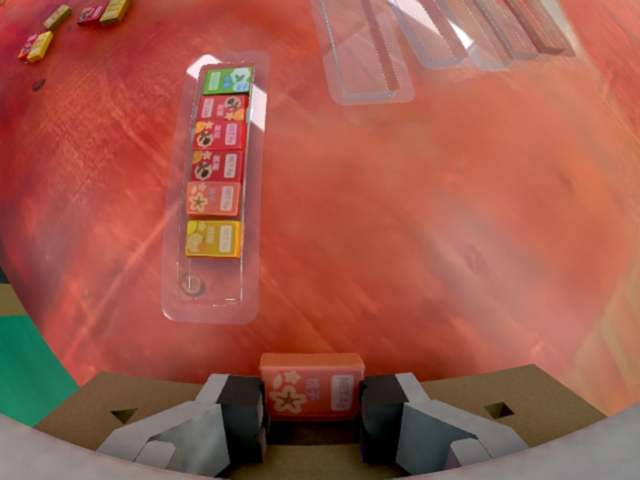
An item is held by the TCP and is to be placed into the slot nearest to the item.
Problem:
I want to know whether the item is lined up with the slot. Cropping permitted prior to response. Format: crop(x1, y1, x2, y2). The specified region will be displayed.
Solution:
crop(210, 240, 450, 480)
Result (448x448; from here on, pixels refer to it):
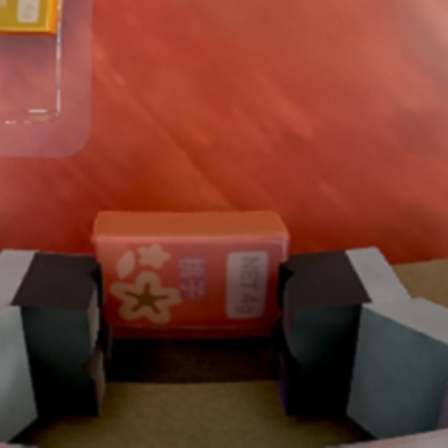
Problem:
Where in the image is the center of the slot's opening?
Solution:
[189, 360]
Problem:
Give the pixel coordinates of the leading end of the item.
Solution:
[190, 320]
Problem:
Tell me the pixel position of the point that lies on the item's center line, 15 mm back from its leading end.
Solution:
[189, 239]
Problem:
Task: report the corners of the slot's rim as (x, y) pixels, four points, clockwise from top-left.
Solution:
[93, 336], [285, 334], [296, 378], [83, 381]
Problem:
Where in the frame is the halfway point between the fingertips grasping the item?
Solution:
[190, 292]
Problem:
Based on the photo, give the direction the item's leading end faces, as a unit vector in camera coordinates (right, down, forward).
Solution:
[0.00, 0.98, 0.19]
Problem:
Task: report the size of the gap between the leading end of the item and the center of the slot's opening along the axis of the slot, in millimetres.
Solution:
7.7 mm
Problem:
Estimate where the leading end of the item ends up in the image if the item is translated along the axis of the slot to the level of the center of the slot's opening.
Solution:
[191, 359]
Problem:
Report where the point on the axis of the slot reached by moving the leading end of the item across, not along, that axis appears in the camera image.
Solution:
[189, 321]
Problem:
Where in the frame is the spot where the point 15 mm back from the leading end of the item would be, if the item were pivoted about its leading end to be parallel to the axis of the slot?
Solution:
[189, 233]
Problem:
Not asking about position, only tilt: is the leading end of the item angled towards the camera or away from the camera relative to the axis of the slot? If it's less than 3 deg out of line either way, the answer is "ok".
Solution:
Away
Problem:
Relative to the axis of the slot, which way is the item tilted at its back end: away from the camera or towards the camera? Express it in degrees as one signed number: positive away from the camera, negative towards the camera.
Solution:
-6
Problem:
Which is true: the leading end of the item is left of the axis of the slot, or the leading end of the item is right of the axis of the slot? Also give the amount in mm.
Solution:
Right, 0.2 mm
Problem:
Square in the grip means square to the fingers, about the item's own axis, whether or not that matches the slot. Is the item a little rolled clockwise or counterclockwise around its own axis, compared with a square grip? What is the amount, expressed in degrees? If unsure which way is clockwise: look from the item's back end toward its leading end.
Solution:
0 deg
